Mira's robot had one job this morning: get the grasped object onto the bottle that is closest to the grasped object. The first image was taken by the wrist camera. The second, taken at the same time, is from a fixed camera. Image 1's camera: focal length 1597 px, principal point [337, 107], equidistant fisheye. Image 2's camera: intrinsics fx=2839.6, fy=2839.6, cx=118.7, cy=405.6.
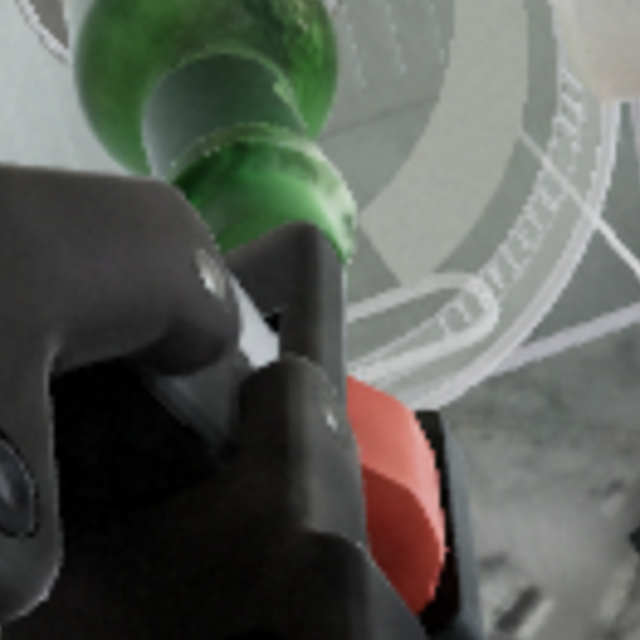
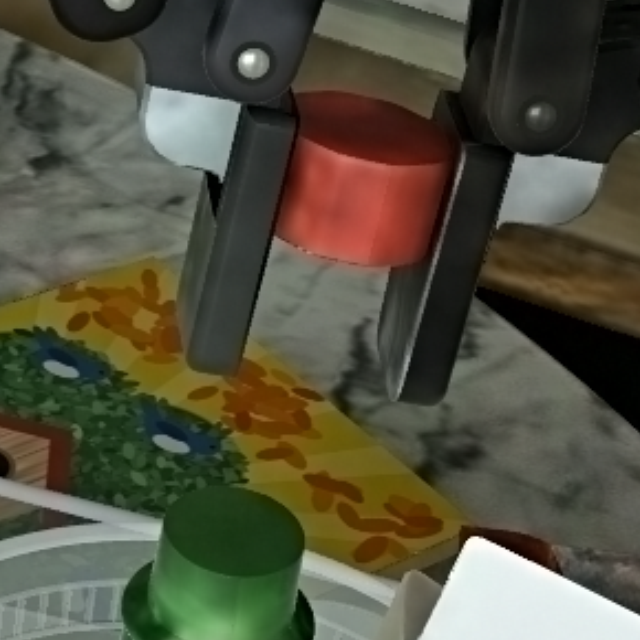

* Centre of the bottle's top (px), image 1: [271, 286]
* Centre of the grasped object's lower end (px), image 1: [314, 472]
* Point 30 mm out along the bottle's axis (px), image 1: [311, 405]
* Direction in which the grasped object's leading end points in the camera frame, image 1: [-0.01, -0.35, 0.94]
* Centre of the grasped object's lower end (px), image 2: [341, 227]
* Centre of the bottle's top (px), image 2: [234, 530]
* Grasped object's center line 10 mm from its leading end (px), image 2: [359, 157]
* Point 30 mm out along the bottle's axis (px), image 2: [265, 358]
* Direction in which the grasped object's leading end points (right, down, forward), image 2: [-0.20, 0.87, 0.46]
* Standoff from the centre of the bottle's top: 51.8 mm
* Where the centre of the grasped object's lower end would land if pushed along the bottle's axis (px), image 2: [281, 533]
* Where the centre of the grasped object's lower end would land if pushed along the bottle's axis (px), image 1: [243, 248]

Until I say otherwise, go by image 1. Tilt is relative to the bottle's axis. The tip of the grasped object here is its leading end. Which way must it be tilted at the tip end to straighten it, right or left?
left

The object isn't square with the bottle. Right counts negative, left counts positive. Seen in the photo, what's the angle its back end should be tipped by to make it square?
-10°

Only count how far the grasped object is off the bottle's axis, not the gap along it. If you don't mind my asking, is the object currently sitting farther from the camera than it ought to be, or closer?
closer

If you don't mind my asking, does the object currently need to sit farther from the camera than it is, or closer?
farther

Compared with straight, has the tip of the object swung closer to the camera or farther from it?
farther

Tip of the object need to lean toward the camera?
Yes
